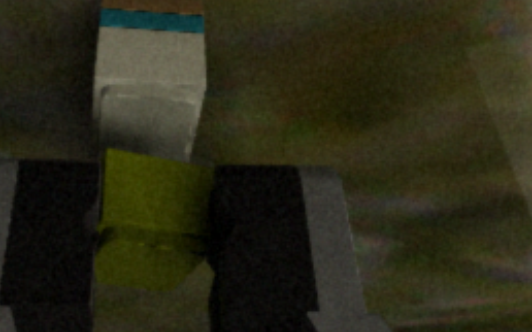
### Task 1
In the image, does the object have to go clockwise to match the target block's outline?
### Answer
No.
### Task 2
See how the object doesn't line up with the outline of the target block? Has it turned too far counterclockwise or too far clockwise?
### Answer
clockwise
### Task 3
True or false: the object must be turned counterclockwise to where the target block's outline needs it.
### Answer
True
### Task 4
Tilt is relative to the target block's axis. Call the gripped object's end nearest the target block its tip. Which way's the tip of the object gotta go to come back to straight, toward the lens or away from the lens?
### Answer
Away
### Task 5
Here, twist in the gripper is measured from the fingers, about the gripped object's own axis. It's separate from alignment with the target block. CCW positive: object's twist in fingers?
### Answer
-17°
